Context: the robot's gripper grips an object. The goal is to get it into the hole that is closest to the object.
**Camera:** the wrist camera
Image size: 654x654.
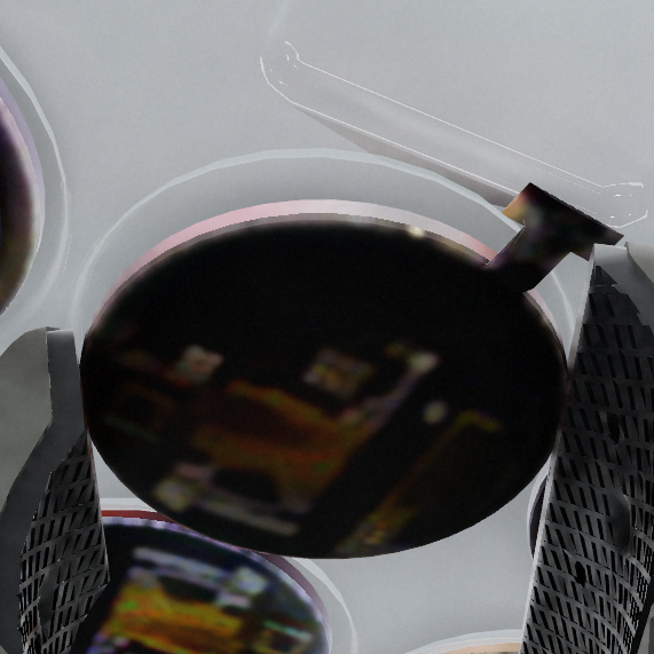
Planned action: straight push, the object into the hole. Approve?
No. Swing the object's tail end 3° left, pivoting on its leading end. Shift the object 1 mm to the near side. Then slide it straight in.
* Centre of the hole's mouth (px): [323, 365]
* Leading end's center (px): [323, 388]
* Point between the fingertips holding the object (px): [323, 350]
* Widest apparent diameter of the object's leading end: 484 px
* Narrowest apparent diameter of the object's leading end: 342 px
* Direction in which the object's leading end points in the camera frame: [0.02, -0.72, 0.70]
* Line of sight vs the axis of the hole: 44°
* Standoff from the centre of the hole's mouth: 2 mm
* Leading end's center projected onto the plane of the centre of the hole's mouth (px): [325, 370]
